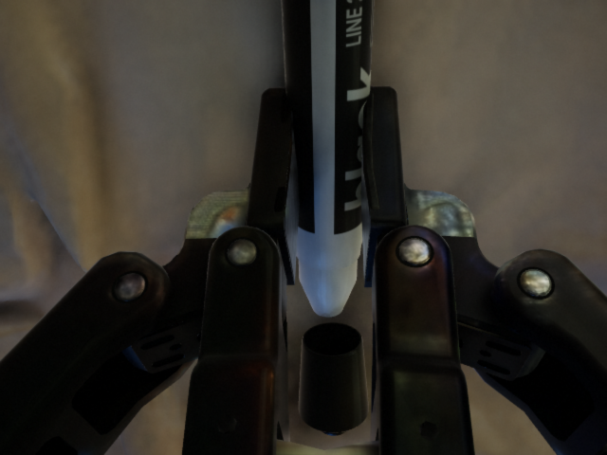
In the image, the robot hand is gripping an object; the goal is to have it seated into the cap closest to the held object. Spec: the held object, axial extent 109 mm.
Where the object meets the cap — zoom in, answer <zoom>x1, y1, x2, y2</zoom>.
<zoom>190, 100, 490, 400</zoom>
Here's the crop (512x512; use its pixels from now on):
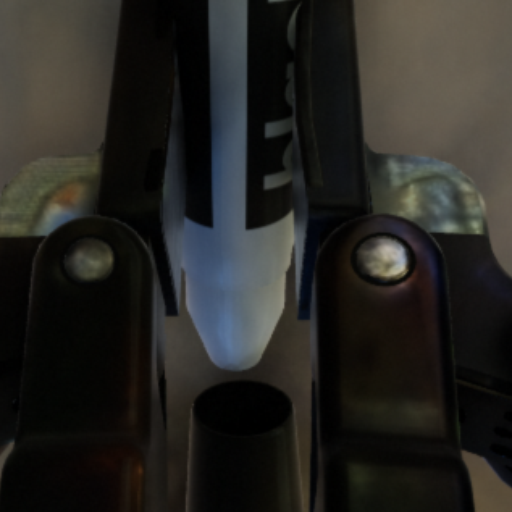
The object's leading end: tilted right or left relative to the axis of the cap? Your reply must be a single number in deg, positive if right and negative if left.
-1
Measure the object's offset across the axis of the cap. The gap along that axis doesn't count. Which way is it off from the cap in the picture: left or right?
Left
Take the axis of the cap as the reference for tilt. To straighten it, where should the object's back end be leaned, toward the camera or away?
It should be leaned away from the camera.
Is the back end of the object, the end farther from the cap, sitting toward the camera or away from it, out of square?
Toward the camera
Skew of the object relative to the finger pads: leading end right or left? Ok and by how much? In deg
0°
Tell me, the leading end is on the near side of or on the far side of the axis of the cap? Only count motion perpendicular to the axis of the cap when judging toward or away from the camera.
Far side
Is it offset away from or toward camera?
Away
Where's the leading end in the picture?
x=235, y=352
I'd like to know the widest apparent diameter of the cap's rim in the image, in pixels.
96
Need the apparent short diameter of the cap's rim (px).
55
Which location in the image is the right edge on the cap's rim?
x=290, y=406
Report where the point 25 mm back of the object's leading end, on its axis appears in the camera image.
x=235, y=217
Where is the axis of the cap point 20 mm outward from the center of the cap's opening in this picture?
x=240, y=291
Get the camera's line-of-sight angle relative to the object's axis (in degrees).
48
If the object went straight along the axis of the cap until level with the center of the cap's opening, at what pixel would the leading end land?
x=236, y=397
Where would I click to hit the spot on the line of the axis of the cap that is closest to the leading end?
x=241, y=362
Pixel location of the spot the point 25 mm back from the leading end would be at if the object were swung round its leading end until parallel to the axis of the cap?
x=231, y=201
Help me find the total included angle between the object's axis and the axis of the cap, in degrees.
10
